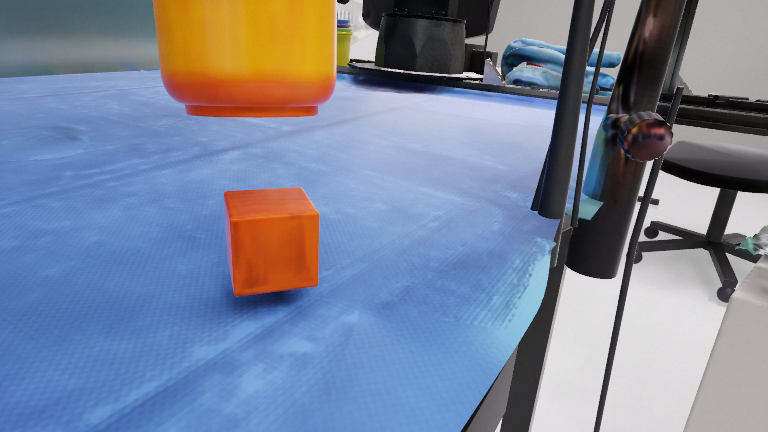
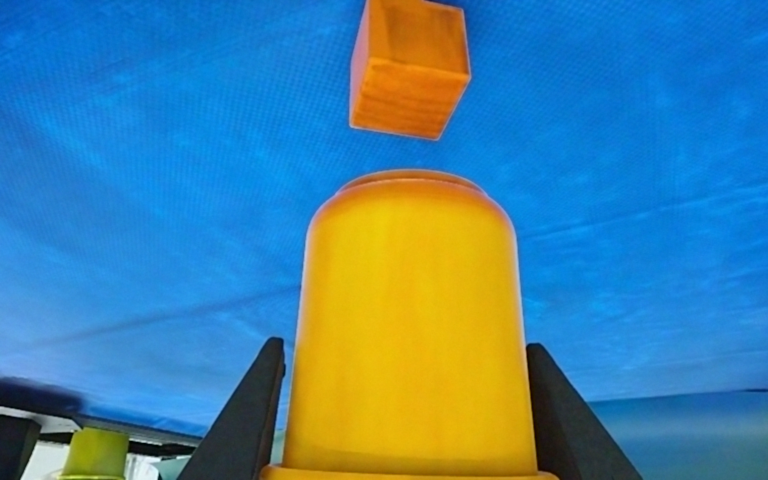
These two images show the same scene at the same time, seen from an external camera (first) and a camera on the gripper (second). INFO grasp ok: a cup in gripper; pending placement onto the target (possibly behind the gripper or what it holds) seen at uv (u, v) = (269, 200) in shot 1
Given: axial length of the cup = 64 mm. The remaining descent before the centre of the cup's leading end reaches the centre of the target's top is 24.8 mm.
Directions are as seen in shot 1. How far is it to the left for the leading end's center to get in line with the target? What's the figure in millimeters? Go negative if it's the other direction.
-4
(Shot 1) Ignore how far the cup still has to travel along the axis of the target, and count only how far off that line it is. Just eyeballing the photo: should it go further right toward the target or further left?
It should go further right.
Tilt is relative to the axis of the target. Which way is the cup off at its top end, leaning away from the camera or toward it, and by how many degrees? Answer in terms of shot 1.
Away from the camera, 8°
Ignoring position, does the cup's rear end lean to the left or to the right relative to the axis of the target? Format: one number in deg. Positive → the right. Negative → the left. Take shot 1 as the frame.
-1
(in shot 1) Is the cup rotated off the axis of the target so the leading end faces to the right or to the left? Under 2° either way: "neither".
neither
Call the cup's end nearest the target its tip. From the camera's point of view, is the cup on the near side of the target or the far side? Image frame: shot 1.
The far side.
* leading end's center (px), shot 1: (254, 114)
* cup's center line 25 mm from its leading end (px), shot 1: (249, 25)
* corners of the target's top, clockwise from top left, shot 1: (222, 190), (302, 185), (320, 212), (229, 219)
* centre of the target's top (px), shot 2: (407, 104)
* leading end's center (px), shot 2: (410, 205)
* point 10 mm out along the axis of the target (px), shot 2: (408, 135)
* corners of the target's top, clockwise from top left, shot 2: (368, 58), (473, 77), (438, 142), (348, 128)
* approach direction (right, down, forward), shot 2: [-0.01, -0.88, 0.47]
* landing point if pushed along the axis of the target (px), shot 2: (407, 127)
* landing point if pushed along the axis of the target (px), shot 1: (257, 192)
